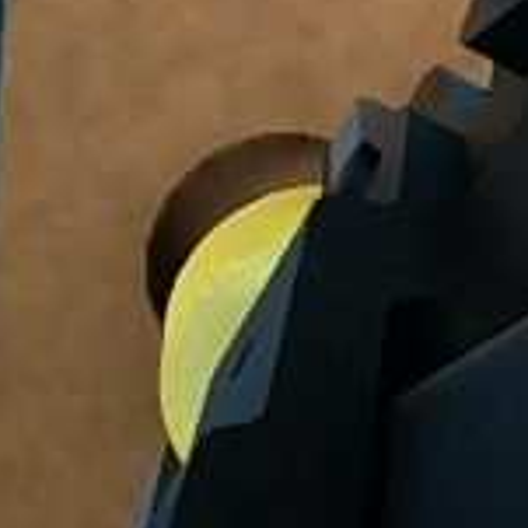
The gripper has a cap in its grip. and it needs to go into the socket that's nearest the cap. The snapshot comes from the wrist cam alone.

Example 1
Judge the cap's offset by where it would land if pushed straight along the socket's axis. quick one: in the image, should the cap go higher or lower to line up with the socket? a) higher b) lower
b
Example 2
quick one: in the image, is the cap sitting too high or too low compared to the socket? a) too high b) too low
a
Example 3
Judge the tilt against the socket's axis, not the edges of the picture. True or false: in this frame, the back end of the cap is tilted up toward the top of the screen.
False
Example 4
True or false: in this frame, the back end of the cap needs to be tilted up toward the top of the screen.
True
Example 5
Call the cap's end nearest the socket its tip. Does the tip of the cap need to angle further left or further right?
Further left
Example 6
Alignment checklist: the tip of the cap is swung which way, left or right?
right
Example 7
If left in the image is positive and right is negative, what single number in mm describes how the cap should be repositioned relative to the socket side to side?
-2.5 mm
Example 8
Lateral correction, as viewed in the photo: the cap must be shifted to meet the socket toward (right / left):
Right
